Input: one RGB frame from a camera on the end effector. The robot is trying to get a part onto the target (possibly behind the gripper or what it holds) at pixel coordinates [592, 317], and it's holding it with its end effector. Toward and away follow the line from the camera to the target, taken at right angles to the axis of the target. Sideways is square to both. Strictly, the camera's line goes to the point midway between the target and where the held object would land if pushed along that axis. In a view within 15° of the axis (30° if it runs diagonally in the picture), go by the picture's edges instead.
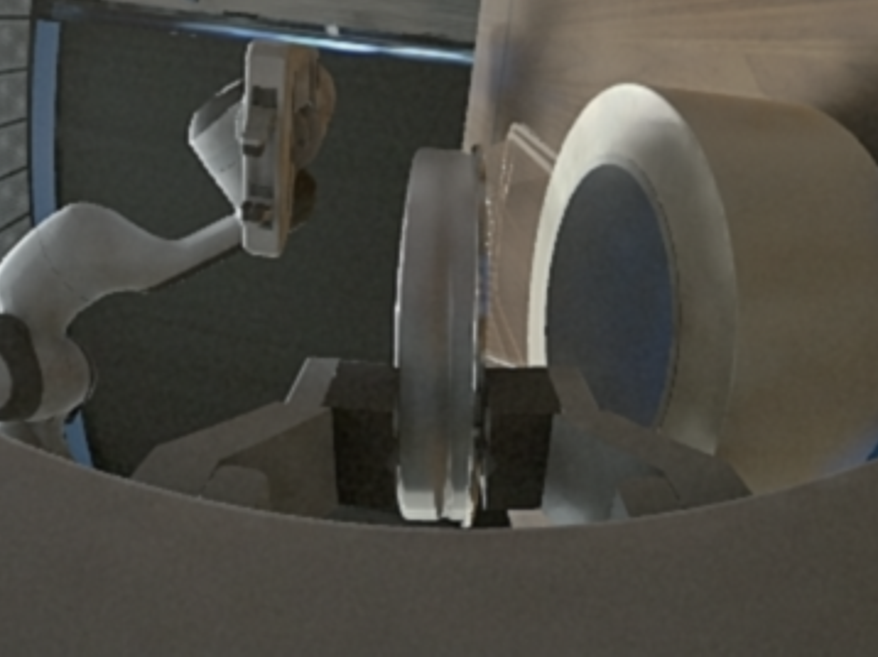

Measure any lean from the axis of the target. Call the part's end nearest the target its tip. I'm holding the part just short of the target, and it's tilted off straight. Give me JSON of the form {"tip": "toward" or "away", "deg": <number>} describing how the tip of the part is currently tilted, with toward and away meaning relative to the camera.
{"tip": "toward", "deg": 8}

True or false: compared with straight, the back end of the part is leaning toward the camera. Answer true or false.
false

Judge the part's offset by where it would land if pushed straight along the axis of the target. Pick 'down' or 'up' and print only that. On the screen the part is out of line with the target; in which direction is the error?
down

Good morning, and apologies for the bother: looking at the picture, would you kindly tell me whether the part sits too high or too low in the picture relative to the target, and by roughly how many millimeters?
Too low, by 4.5 mm

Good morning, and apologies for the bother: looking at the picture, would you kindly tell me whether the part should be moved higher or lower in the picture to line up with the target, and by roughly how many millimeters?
Higher, by 4.5 mm

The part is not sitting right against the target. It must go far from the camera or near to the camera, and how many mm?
Far from the camera, by 6.0 mm.
